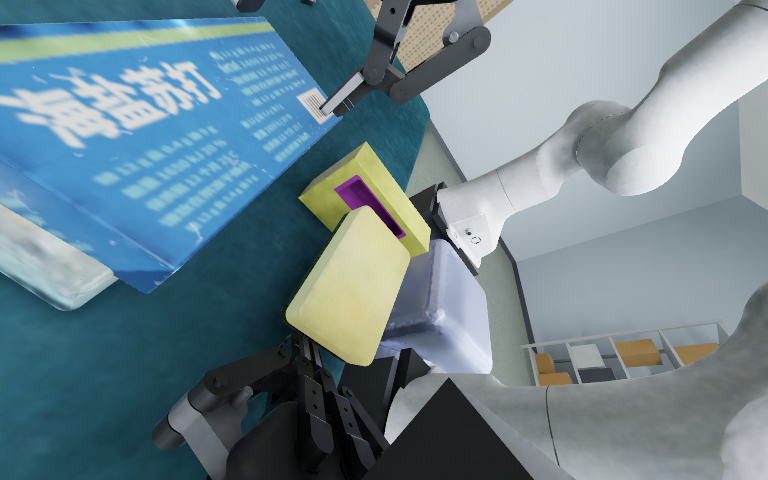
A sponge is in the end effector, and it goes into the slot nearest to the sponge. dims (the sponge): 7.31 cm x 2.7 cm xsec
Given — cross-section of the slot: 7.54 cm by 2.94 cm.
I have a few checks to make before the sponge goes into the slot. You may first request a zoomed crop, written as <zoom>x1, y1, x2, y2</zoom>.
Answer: <zoom>240, 130, 490, 380</zoom>
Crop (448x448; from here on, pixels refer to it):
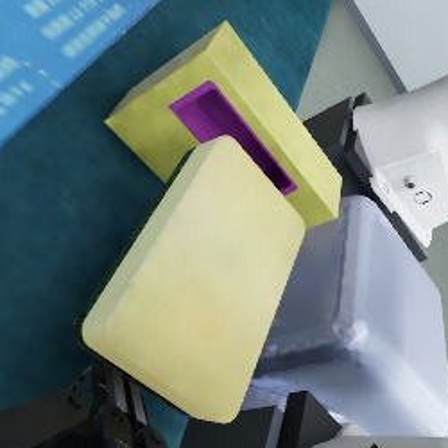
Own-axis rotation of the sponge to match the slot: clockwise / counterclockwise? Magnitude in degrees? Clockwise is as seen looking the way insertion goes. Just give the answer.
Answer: 0°
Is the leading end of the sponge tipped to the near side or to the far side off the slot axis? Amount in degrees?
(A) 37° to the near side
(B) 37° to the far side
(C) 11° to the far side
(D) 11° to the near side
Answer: D
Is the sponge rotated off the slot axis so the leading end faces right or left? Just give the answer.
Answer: right
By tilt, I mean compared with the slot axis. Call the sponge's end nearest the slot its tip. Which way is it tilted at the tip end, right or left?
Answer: right
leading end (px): [252, 184]
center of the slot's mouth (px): [236, 149]
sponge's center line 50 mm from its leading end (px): [214, 260]
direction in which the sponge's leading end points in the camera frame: [0.35, -0.73, 0.59]
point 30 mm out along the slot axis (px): [222, 181]
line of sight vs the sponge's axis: 52°
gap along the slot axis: 29 mm
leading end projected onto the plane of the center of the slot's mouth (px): [263, 152]
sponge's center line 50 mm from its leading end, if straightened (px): [229, 254]
